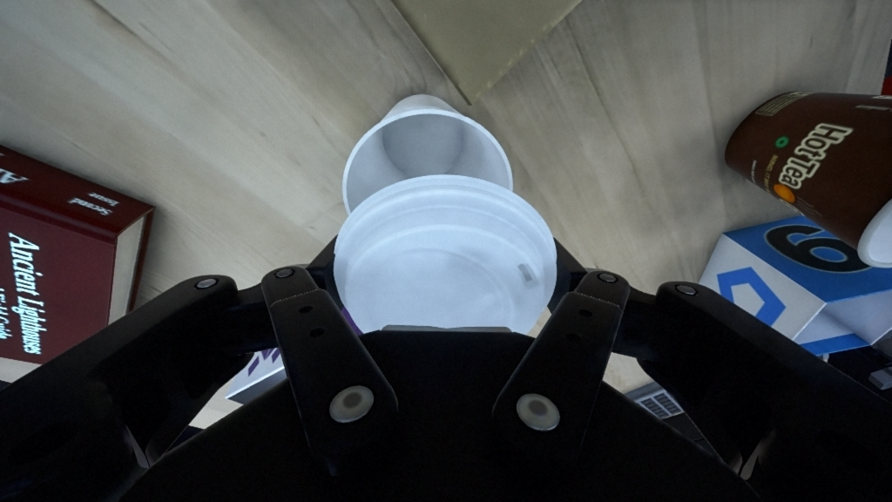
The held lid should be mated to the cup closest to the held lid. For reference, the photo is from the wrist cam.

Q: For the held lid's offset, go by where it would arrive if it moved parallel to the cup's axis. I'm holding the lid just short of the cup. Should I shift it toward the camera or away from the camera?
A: I should shift it toward the camera.
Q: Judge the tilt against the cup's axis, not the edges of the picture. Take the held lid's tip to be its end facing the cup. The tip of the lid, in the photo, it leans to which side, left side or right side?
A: right
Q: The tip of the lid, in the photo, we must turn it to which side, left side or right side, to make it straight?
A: left
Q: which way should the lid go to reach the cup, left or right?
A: left
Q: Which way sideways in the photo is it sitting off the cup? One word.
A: right
